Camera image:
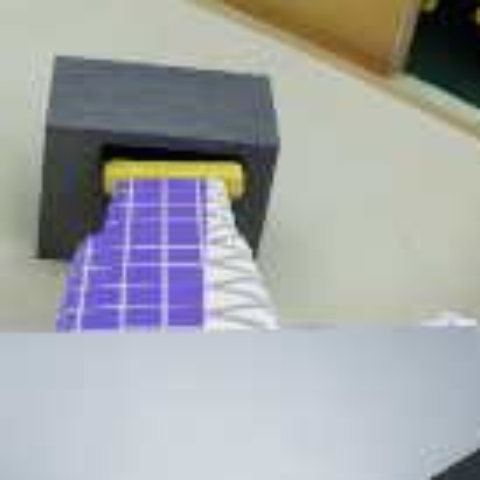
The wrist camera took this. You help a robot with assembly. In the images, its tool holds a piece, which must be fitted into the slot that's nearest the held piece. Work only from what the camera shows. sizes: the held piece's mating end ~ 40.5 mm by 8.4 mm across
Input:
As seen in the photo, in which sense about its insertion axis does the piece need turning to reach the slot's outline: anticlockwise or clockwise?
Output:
clockwise
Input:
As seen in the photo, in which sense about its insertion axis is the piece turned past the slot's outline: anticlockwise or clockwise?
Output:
anticlockwise
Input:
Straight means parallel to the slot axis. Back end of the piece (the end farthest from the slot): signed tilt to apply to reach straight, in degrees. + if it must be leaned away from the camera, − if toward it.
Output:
13°
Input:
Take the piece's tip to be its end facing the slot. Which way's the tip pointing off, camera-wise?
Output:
Away from the camera.
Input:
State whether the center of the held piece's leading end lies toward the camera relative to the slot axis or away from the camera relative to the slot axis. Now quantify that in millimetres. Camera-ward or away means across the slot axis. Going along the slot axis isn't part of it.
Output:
Away, 1 mm
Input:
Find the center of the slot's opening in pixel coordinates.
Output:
(171, 165)
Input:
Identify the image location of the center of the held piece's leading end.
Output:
(173, 172)
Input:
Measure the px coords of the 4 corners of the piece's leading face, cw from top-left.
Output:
(106, 158), (241, 161), (240, 187), (105, 184)
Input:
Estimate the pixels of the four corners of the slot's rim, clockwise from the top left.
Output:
(100, 142), (246, 156), (240, 187), (97, 174)
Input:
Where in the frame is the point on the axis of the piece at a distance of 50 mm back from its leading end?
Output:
(174, 244)
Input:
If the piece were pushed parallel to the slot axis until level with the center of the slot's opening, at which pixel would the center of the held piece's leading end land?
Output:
(173, 167)
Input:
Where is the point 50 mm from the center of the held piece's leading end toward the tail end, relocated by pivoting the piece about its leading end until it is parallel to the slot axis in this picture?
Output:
(175, 281)
